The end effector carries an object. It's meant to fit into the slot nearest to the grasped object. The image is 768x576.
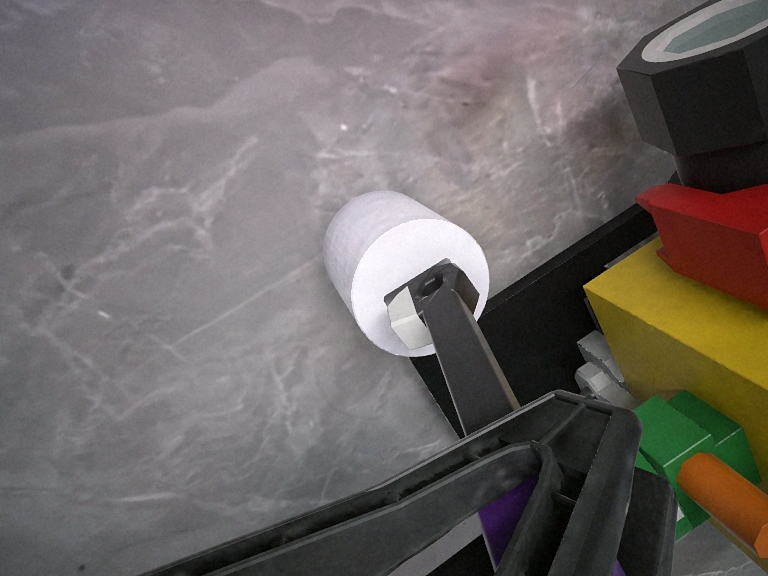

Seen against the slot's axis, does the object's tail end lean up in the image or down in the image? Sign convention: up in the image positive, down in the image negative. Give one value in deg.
-5
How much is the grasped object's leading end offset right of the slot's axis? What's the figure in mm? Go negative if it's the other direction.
-4.3
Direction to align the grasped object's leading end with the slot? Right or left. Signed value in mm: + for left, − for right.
-4.3
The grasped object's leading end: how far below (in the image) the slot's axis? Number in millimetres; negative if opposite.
-6.4
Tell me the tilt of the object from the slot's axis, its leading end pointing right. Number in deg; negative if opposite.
9
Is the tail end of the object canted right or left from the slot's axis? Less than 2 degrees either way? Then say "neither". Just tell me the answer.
left
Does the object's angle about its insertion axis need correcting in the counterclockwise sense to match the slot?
No.
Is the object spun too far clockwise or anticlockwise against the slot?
anticlockwise
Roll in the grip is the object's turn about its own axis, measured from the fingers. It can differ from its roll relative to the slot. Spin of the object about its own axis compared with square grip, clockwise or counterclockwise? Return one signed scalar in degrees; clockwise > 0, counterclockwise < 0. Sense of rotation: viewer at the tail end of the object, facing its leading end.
-6
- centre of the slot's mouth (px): [422, 290]
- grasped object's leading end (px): [428, 289]
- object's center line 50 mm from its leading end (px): [469, 391]
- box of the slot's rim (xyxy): [381, 256, 462, 325]
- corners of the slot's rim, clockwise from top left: [381, 297], [448, 256], [462, 284], [398, 325]
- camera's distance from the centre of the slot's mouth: 19.0 cm
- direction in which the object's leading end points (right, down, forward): [-0.10, -0.41, 0.91]
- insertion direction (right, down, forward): [-0.26, -0.31, 0.91]
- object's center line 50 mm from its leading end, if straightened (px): [509, 367]
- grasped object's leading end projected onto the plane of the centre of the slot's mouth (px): [409, 271]
